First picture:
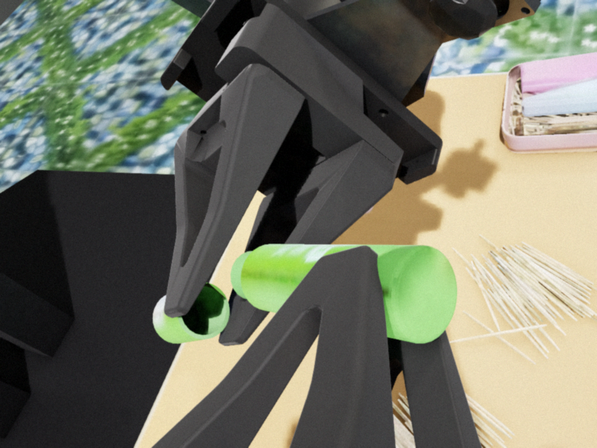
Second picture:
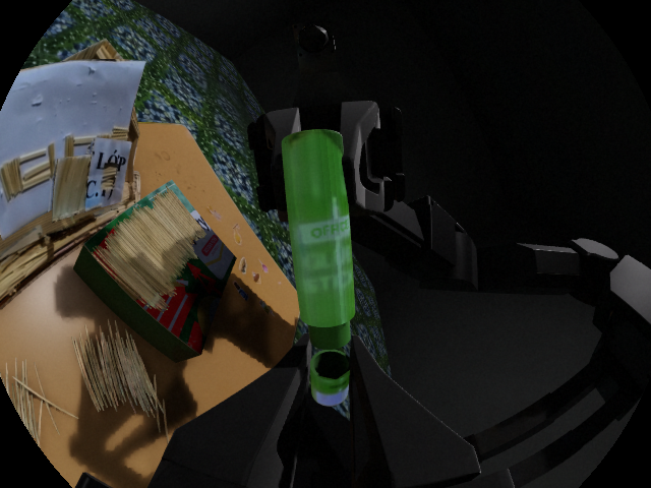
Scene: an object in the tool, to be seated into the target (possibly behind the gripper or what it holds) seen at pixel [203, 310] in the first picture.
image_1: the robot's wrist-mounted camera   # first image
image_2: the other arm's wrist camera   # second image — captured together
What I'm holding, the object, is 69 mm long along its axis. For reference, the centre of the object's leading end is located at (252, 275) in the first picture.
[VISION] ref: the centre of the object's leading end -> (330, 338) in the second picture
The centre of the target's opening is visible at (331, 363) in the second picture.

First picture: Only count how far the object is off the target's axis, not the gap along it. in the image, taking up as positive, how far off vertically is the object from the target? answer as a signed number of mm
+6.1 mm

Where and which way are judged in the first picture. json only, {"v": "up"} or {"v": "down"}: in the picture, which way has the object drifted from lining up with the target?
{"v": "up"}

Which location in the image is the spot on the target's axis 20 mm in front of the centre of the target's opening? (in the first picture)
(231, 302)

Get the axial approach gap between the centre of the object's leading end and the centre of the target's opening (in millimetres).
25.6 mm

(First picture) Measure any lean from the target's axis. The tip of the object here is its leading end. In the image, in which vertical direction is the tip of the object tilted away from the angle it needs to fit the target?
Up

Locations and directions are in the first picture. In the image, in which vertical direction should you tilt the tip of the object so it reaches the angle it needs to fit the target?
Down

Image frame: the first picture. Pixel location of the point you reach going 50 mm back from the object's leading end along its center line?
(363, 287)

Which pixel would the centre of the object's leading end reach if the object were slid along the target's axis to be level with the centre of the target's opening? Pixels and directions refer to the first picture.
(215, 287)

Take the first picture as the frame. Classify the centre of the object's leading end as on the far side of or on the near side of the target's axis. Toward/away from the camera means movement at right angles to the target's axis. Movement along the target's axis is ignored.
far side

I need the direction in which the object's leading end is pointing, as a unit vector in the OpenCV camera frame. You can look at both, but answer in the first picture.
[-0.57, 0.03, 0.82]

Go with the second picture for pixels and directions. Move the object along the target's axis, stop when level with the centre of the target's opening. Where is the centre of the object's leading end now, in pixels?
(328, 378)

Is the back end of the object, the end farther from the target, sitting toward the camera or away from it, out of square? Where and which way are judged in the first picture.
Toward the camera

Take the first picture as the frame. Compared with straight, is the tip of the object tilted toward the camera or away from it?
The tip is tilted 3° away from the camera.

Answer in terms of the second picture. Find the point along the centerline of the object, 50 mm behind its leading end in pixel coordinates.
(316, 195)

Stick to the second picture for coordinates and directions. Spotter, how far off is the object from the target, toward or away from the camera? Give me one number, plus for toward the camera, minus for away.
+8.8 mm
